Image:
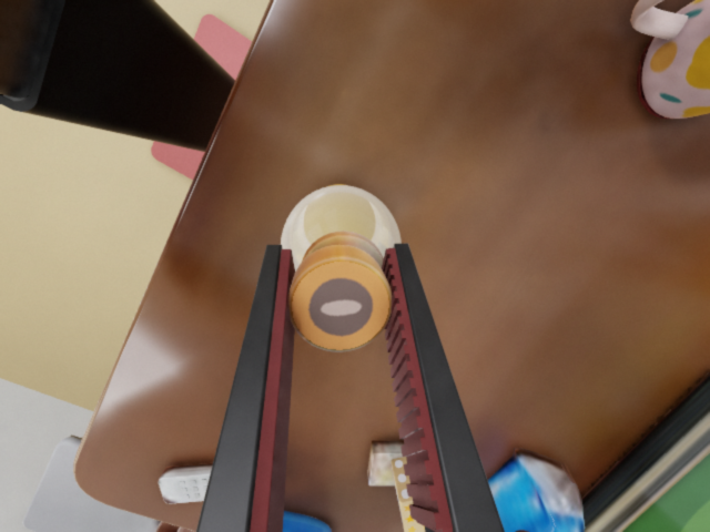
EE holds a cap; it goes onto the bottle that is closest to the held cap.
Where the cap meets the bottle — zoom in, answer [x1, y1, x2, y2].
[240, 170, 430, 360]
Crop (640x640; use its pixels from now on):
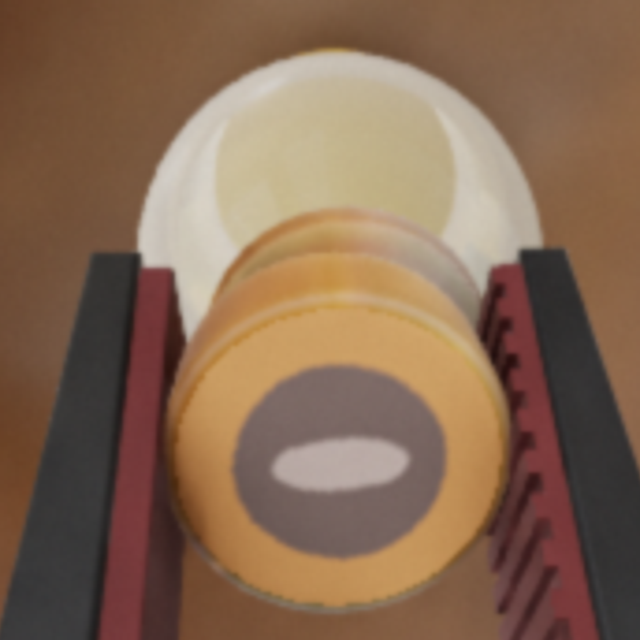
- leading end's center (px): [334, 405]
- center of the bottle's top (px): [349, 363]
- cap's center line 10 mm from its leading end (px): [339, 447]
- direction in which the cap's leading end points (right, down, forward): [-0.09, -0.30, 0.95]
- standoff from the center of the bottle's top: 12.9 mm
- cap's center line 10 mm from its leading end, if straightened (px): [336, 445]
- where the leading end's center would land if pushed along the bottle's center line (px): [333, 364]
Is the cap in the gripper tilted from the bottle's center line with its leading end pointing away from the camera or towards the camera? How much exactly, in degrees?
1° towards
